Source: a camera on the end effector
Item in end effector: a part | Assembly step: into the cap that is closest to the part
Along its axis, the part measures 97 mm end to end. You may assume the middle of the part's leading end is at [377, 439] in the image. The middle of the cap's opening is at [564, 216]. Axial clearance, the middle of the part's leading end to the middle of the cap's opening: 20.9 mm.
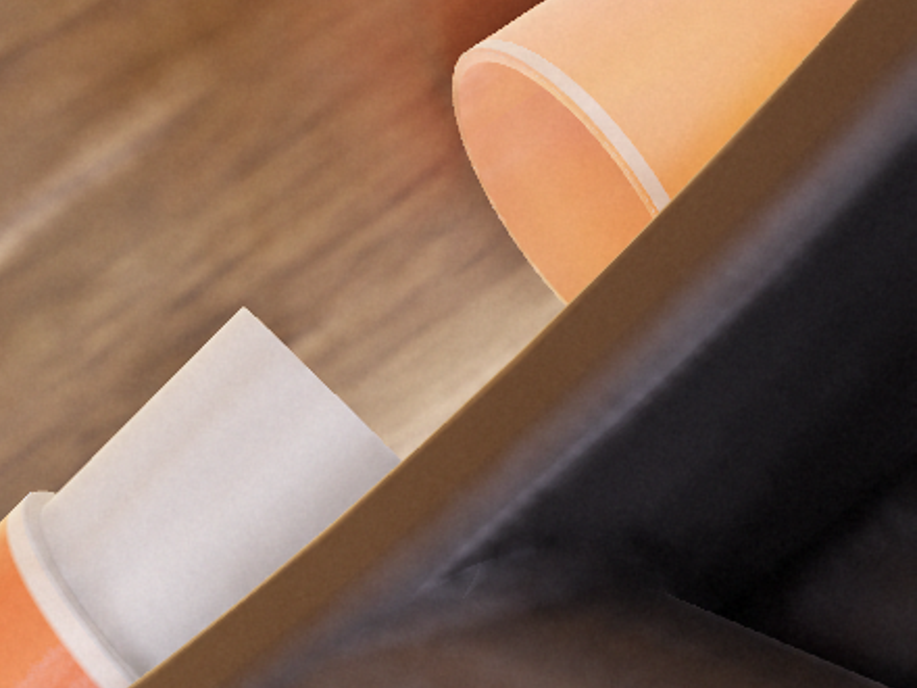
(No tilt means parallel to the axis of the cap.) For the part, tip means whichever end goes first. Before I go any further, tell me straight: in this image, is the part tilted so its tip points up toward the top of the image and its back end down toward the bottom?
Yes
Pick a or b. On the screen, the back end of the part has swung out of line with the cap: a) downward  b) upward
a
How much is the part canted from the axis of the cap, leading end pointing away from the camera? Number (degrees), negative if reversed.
-4.6
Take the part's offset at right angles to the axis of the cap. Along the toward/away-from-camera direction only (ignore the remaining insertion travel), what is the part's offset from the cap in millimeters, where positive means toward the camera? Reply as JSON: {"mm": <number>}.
{"mm": 7.6}
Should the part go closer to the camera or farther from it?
Farther
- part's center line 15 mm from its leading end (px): [211, 606]
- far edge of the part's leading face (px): [370, 434]
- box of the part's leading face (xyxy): [243, 305, 518, 578]
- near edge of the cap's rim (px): [621, 169]
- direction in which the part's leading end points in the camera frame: [0.70, -0.71, -0.02]
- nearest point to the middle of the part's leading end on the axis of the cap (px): [324, 379]
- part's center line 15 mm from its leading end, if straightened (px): [181, 573]
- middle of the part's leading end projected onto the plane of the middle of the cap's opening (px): [644, 257]
